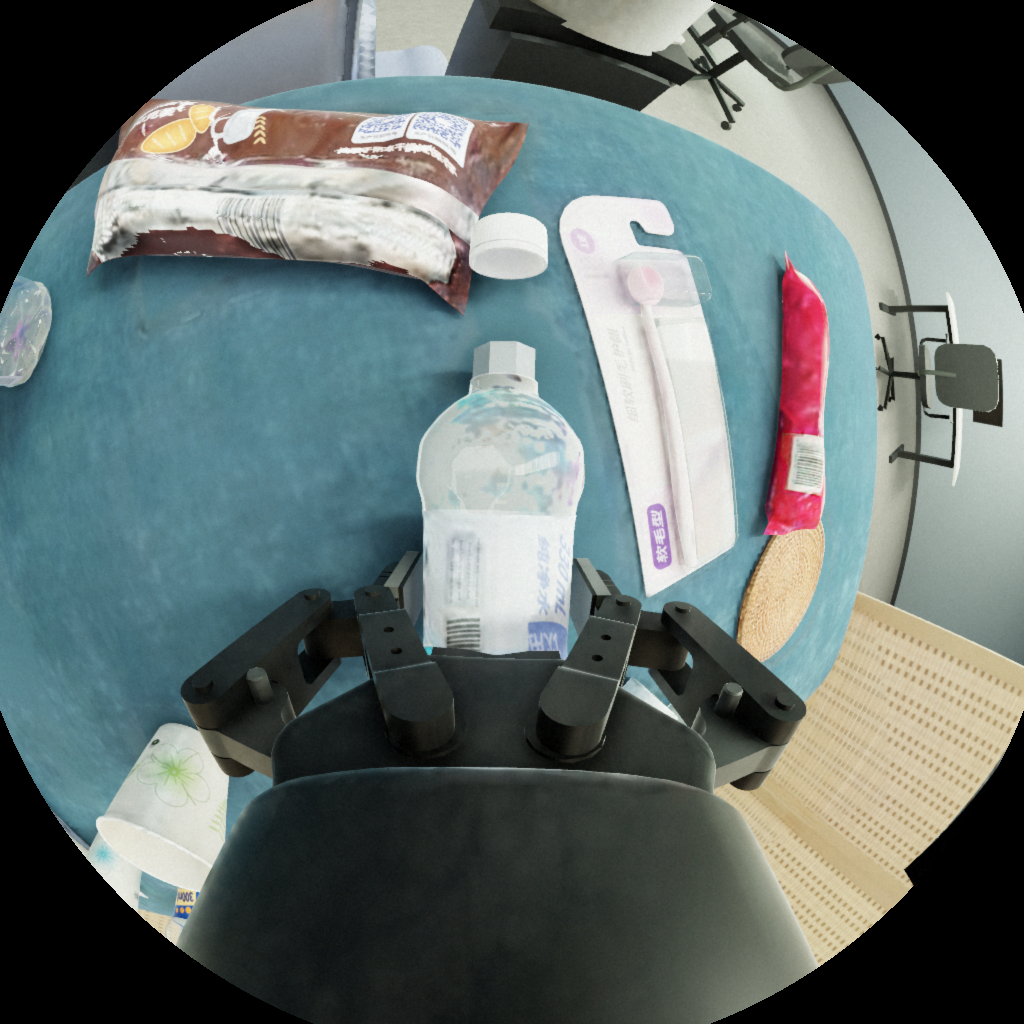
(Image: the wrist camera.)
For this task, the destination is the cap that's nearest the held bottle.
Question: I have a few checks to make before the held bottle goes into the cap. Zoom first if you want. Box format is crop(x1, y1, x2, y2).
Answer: crop(230, 160, 700, 630)
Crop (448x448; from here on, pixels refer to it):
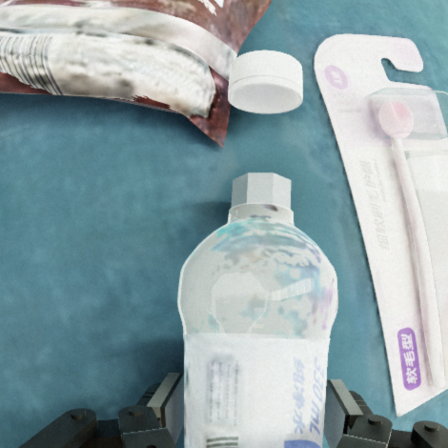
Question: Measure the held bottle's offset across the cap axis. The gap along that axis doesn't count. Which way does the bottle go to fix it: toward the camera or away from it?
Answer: Toward the camera, 7.1 mm.
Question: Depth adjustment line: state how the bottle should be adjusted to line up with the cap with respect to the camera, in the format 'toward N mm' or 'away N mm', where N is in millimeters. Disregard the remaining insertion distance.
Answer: toward 7.1 mm
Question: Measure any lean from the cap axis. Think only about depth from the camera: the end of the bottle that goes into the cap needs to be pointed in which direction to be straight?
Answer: Toward the camera
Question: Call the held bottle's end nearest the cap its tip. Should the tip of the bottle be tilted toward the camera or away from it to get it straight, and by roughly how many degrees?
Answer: Toward the camera, 10°
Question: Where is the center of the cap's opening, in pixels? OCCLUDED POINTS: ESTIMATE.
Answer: [265, 99]
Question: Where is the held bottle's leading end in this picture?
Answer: [262, 184]
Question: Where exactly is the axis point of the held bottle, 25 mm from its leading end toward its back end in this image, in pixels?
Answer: [260, 242]
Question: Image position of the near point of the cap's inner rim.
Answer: [265, 84]
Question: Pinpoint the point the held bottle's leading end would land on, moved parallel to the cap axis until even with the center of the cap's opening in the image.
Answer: [265, 106]
